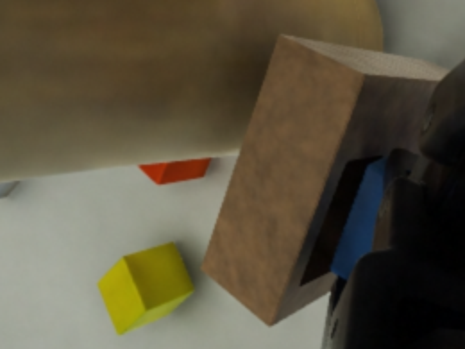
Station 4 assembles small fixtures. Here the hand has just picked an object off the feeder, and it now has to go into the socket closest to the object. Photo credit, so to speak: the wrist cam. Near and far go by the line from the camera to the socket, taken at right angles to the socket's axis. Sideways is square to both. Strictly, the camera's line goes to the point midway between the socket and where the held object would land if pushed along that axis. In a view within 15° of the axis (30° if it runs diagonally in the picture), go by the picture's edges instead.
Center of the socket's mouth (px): [343, 218]
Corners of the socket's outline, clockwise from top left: [346, 161], [385, 153], [341, 266], [297, 289]
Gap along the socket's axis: 2.3 mm
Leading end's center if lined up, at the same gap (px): [350, 222]
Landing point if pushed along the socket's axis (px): [354, 205]

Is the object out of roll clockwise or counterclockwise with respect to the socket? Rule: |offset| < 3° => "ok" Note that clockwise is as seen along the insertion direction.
Counterclockwise

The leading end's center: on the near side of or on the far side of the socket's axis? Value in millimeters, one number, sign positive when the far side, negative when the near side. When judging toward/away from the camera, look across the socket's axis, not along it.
+1.7

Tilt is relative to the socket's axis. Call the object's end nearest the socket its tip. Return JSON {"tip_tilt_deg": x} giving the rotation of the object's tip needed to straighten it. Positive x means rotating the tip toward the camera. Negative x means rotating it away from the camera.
{"tip_tilt_deg": -4}

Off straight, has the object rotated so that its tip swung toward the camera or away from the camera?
Toward the camera
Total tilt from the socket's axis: 4°
